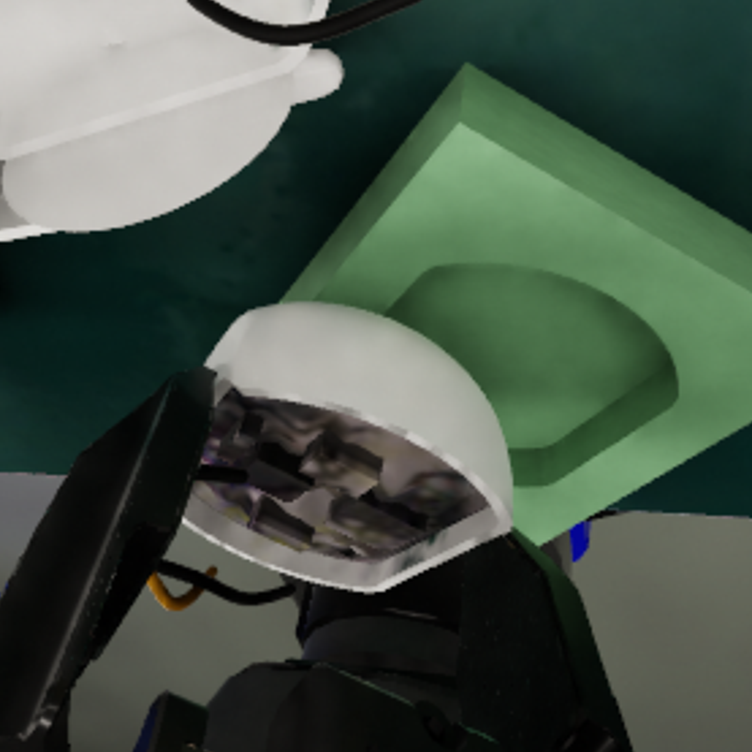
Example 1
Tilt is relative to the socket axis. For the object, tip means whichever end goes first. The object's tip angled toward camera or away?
toward

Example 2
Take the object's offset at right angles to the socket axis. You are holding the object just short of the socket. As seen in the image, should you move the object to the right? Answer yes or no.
Yes

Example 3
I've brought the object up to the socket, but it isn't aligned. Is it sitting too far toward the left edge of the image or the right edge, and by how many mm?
The left edge, 34.6 mm

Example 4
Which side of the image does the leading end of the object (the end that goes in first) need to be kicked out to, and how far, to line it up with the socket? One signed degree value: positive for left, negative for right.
3°

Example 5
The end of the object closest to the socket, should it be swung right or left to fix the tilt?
It should be swung left.

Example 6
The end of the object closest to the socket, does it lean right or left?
It leans right.
